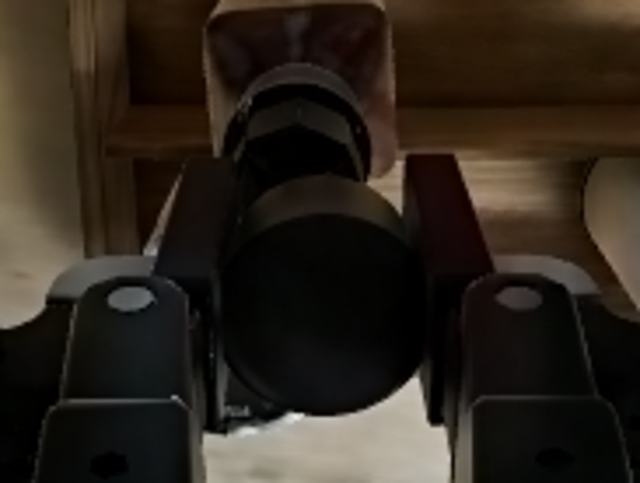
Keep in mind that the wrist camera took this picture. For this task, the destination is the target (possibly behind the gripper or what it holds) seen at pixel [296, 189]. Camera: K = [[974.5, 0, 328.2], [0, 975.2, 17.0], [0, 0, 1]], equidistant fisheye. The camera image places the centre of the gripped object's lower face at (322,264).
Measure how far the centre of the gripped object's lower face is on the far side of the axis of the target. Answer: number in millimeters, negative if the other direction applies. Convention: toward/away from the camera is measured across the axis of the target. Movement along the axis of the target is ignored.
4
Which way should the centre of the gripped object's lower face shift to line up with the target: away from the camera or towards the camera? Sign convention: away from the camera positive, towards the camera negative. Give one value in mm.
-4
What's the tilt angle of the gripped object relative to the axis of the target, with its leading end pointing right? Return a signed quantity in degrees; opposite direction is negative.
0
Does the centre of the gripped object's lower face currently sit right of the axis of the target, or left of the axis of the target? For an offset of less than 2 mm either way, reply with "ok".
right
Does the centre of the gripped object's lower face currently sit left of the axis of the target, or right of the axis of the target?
right
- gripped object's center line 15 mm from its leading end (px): (323,305)
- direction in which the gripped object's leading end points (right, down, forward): [-0.01, -0.10, 1.00]
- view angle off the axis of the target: 21 degrees
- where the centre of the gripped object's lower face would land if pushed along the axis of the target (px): (322,214)
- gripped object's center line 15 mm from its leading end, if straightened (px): (322,315)
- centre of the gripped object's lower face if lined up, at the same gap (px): (292,237)
